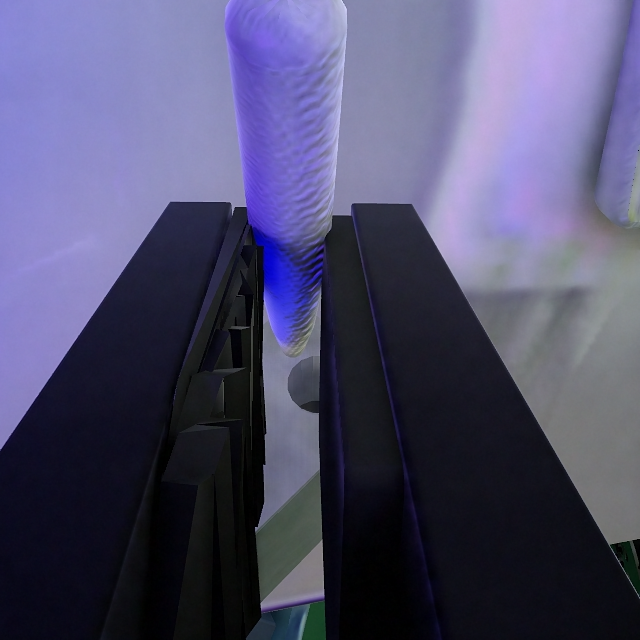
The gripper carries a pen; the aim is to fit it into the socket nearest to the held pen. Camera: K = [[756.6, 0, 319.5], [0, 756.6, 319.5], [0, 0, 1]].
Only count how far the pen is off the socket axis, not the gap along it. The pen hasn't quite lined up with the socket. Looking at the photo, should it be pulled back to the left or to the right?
It should be pulled back to the right.

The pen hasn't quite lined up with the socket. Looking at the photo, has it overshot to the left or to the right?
It has overshot to the left.

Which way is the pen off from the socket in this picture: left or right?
left

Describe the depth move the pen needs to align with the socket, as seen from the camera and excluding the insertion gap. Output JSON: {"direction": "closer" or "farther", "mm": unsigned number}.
{"direction": "closer", "mm": 4}

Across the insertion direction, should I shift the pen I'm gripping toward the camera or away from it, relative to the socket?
I should shift it toward the camera.

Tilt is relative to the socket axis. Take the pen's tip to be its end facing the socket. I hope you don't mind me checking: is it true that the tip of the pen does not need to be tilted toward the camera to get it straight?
No
